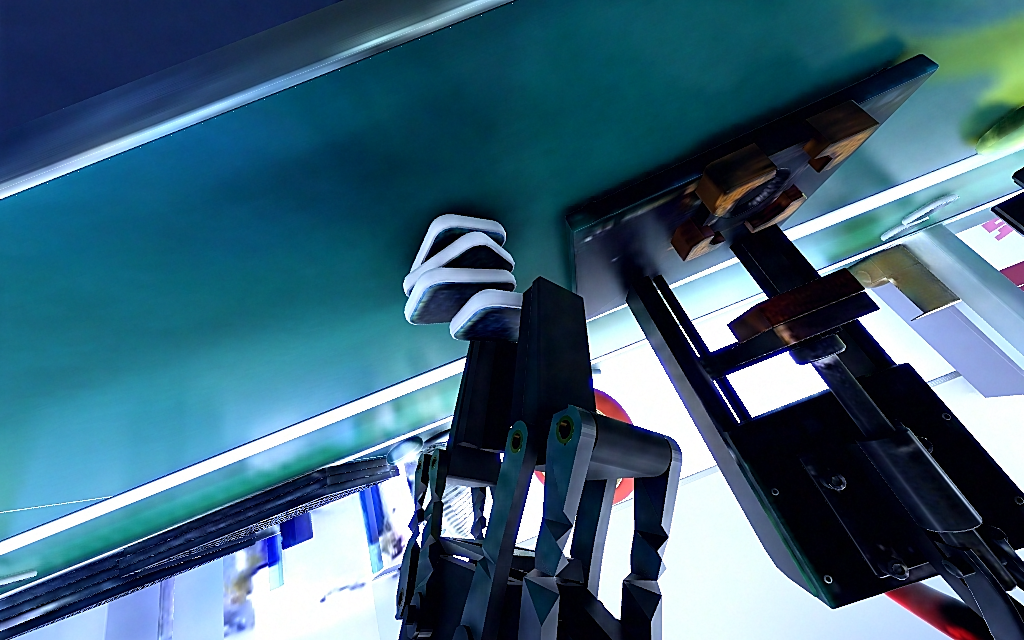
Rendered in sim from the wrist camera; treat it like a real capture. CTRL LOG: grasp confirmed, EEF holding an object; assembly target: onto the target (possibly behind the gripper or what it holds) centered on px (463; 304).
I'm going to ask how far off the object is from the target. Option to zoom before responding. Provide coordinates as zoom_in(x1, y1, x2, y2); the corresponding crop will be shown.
zoom_in(310, 80, 650, 420)
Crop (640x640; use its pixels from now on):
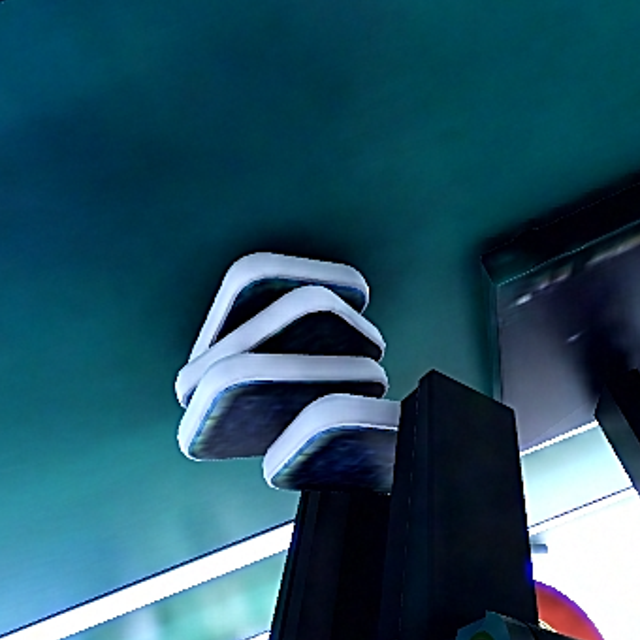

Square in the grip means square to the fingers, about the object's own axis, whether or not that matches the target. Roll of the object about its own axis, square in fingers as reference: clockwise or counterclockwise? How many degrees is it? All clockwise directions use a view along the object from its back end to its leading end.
0°

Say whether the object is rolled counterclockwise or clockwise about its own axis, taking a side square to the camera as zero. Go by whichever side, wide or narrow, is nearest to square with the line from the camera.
clockwise

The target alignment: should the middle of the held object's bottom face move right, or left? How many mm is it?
left, 18 mm

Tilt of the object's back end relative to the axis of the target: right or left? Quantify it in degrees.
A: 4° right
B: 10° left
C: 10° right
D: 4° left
B

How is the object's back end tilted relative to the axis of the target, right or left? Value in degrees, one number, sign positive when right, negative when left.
-10
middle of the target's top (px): (289, 422)
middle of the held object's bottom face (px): (369, 427)
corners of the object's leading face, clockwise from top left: (323, 384), (471, 406), (403, 458), (268, 447)
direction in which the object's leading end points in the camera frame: [-0.17, -0.90, 0.39]
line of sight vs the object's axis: 65°

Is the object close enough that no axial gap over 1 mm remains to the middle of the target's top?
no
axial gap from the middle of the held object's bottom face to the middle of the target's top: 8 mm
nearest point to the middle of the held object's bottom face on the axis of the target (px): (299, 452)
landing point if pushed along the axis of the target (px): (358, 398)
